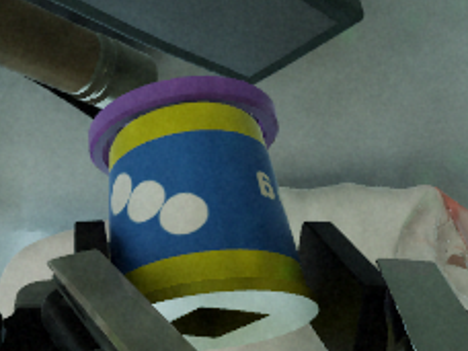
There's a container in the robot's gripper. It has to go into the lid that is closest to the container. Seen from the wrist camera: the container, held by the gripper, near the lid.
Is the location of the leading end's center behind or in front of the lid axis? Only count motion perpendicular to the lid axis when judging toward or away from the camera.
In front
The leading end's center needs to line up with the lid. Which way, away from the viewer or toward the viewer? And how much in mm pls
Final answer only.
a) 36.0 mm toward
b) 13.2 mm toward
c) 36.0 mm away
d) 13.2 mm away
d
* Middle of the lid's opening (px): [182, 147]
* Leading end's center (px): [184, 143]
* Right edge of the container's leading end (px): [261, 131]
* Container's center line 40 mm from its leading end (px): [204, 294]
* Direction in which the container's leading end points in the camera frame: [-0.06, -0.91, 0.42]
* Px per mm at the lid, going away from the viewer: 1.7
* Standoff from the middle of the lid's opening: 5.7 mm
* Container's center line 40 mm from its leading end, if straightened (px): [203, 296]
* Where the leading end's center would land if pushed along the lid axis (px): [181, 123]
